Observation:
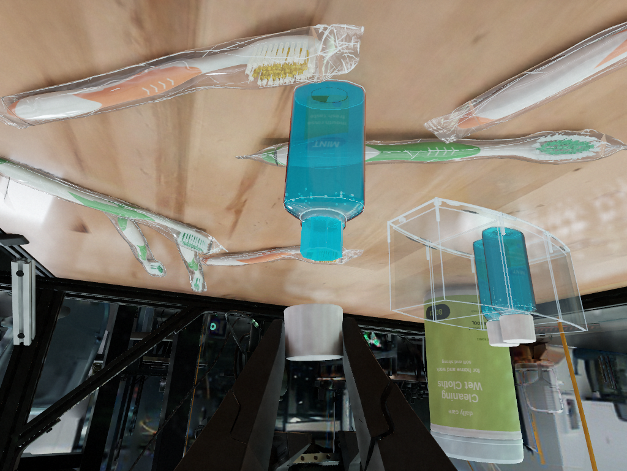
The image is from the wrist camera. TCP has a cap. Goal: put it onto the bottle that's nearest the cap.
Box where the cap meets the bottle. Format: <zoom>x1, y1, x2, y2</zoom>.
<zoom>250, 230, 420, 400</zoom>
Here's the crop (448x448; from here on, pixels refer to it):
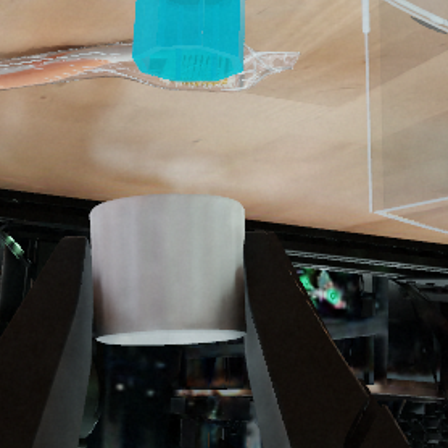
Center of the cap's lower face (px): (166,210)
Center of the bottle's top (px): (187,64)
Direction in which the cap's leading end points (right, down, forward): [-0.04, -0.92, 0.39]
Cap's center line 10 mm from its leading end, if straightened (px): (163,279)
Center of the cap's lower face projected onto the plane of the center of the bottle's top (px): (174,64)
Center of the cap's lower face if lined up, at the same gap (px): (180,210)

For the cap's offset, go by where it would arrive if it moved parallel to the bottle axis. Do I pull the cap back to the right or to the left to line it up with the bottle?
right

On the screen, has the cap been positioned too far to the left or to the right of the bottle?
It has been positioned too far to the left.

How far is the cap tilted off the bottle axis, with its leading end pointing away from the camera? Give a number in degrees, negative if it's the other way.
0.9
